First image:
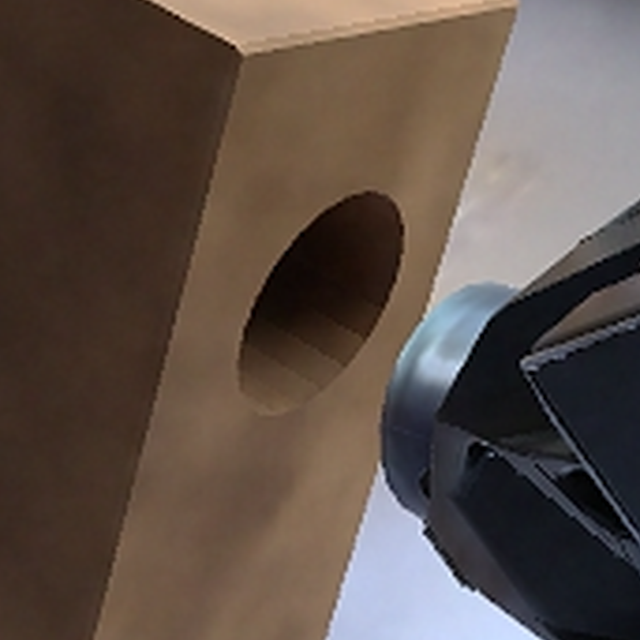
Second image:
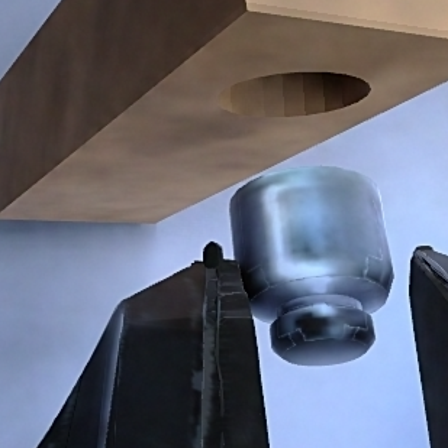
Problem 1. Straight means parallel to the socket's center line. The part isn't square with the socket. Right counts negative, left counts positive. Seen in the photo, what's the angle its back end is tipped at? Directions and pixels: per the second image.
-3°
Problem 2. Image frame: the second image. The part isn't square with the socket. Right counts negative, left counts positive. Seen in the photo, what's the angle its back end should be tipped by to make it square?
3°
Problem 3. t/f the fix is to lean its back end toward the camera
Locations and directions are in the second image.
false
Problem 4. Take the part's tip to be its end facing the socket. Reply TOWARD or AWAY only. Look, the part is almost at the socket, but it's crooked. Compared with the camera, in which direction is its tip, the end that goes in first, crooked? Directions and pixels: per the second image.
AWAY
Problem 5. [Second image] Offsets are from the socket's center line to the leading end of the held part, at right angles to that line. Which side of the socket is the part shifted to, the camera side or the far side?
The far side, 2.3 mm.
